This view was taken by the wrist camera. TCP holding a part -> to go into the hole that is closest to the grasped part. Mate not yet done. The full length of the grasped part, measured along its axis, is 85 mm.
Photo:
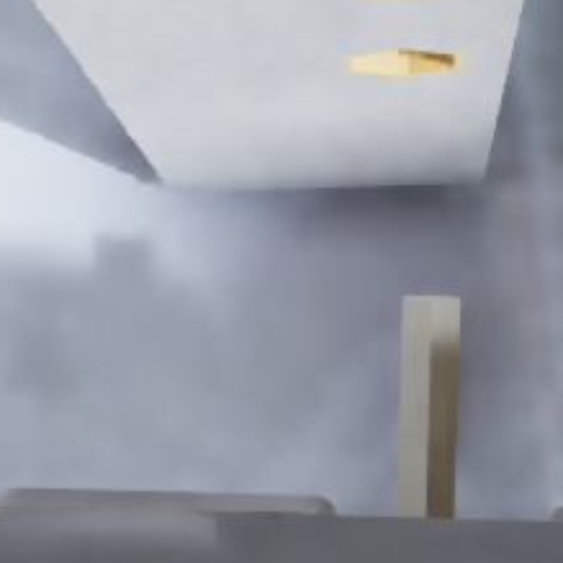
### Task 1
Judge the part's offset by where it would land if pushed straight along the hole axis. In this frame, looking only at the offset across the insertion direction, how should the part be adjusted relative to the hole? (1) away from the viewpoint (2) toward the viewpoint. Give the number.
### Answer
1
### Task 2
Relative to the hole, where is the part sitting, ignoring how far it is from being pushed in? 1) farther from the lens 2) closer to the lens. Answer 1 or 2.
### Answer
2
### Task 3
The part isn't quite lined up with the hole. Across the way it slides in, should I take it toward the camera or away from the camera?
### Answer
away
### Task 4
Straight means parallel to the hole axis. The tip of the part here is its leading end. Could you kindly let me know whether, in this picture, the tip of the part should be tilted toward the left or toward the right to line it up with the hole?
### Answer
The tip should be tilted toward the left.
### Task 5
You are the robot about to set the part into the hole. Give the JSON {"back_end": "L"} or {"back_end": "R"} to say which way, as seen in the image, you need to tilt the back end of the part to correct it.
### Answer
{"back_end": "R"}
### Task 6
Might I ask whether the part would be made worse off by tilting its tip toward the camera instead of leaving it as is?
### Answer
Yes
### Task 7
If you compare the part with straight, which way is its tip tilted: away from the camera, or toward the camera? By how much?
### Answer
Toward the camera, 12 degrees
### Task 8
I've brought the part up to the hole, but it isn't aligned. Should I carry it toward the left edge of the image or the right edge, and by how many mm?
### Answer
The left edge, 1.7 mm
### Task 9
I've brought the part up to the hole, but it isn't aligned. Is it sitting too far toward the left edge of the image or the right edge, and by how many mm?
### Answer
The right edge, 1.7 mm
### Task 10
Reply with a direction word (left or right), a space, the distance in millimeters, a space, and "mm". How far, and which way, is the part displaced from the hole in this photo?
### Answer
right 1.7 mm
